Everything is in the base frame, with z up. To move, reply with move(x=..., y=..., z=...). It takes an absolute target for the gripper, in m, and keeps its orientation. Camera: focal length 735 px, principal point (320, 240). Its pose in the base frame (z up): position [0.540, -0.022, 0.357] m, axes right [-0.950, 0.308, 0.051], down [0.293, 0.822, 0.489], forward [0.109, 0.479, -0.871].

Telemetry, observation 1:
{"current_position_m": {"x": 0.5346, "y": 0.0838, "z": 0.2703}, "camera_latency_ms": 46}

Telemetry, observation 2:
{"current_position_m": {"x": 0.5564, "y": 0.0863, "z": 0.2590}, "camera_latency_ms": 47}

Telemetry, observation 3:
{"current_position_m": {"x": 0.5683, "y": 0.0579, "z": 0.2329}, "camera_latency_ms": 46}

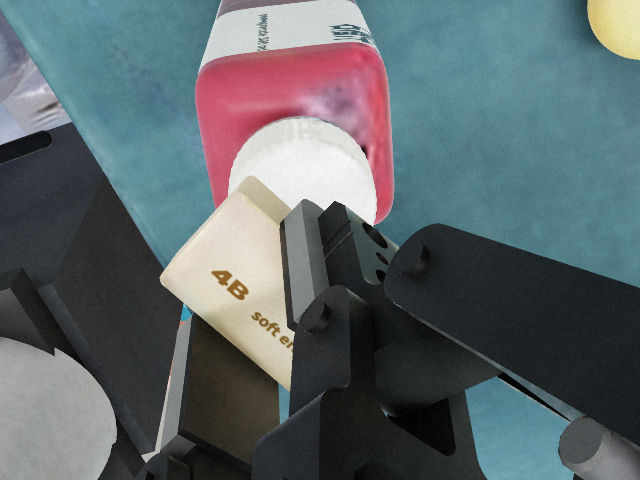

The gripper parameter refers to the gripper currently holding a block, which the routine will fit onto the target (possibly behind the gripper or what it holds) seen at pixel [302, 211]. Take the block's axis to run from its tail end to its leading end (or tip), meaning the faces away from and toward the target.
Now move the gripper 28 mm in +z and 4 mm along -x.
move(x=0.5643, y=0.0579, z=0.2609)

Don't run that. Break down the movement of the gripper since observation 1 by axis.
{"x": 0.0337, "y": -0.0259, "z": -0.0374}

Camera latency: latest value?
46 ms
